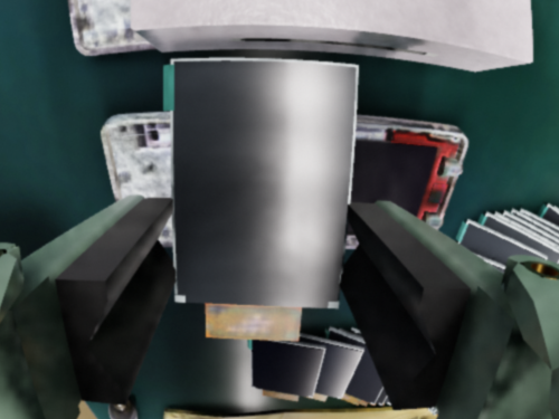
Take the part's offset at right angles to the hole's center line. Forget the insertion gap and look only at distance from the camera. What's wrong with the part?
Too close to the camera.

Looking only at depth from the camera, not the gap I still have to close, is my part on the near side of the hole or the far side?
It's on the near side.

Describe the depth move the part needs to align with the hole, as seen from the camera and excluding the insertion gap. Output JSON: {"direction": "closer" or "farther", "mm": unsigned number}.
{"direction": "farther", "mm": 4}

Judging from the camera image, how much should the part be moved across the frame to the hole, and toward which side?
18 mm toward the right

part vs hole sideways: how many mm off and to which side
18 mm, left

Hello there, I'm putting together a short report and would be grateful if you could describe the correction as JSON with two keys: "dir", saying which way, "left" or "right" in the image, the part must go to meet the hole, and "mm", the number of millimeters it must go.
{"dir": "right", "mm": 18}
